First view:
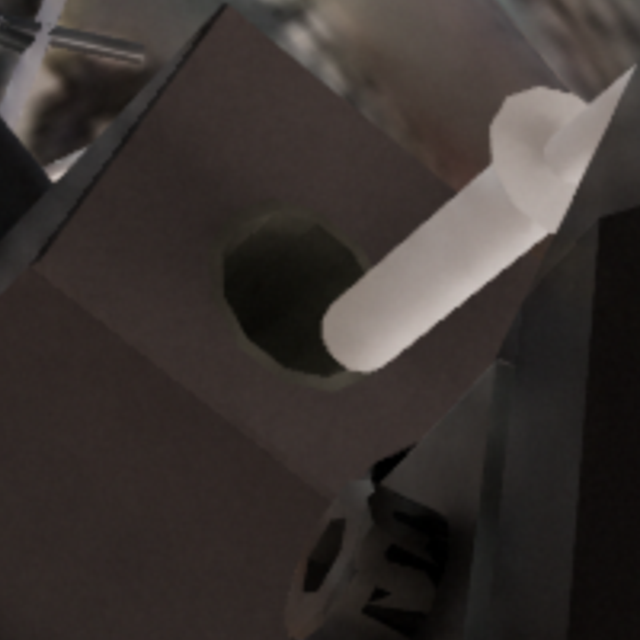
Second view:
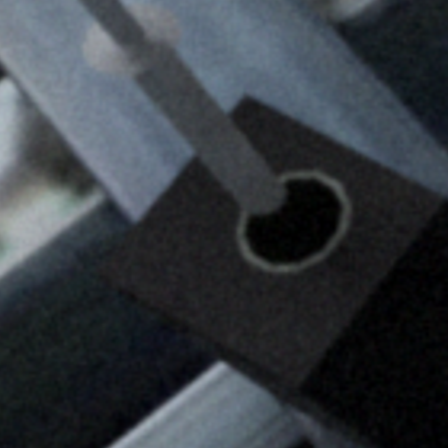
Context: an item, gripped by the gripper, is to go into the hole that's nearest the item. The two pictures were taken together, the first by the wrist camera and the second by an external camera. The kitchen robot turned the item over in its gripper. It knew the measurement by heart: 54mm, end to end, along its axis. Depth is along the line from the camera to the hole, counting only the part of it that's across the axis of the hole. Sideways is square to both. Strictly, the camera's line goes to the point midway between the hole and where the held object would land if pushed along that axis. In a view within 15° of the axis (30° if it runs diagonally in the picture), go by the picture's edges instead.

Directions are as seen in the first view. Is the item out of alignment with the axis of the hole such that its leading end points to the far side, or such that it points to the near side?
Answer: far side
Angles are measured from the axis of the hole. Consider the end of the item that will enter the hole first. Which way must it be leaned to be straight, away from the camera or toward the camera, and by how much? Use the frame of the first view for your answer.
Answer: Toward the camera, 8°
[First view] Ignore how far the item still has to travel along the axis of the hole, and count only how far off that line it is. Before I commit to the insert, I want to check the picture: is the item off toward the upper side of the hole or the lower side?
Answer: It's off toward the lower side in the picture.
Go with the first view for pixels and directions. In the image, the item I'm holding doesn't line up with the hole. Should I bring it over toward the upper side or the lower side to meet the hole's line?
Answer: upper
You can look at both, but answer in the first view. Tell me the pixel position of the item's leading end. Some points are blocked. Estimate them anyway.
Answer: (357, 335)
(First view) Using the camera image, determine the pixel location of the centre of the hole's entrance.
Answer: (301, 293)
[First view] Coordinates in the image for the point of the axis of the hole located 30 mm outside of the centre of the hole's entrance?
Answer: (598, 32)
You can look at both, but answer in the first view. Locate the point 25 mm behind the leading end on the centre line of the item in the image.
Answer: (571, 154)
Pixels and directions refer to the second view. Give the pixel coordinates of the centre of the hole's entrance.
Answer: (293, 221)
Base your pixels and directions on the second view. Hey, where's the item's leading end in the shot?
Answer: (264, 197)
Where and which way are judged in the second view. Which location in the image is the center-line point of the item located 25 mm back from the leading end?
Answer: (127, 33)
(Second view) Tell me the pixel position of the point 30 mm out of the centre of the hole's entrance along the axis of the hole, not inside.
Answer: (88, 46)
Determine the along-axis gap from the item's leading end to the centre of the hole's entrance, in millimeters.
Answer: 0.9 mm
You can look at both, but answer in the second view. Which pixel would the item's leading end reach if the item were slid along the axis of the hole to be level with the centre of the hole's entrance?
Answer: (269, 202)
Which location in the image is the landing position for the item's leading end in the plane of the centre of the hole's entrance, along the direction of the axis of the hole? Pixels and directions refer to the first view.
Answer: (349, 341)
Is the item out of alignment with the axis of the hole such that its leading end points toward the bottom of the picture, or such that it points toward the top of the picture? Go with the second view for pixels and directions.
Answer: down
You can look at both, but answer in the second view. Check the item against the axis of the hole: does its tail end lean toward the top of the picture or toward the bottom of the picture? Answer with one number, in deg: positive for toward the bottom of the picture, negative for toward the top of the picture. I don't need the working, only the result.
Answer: -8
